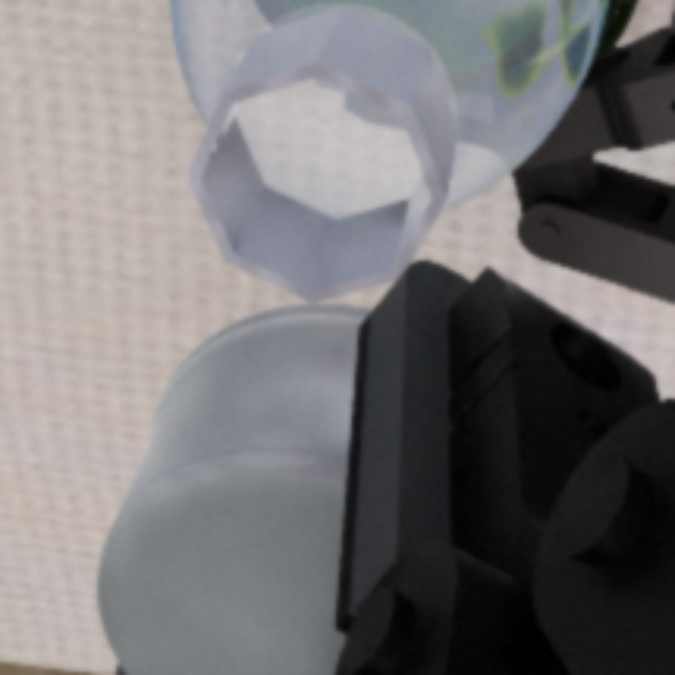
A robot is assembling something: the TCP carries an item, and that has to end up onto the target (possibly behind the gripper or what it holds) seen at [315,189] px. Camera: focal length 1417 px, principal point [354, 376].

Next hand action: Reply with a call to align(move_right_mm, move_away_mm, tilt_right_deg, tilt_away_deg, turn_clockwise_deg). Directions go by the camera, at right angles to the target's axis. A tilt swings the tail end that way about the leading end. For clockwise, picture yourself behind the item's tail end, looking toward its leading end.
align(-9.6, -10.3, 2, 0, 0)
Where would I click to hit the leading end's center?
[340, 468]
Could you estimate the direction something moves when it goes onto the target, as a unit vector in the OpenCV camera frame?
[0.12, -0.54, 0.84]
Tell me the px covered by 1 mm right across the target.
9.7
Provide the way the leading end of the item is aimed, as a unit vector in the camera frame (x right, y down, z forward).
[0.16, -0.53, 0.83]
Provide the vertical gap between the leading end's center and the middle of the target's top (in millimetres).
31.5
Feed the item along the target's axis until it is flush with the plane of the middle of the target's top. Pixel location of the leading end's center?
[379, 296]
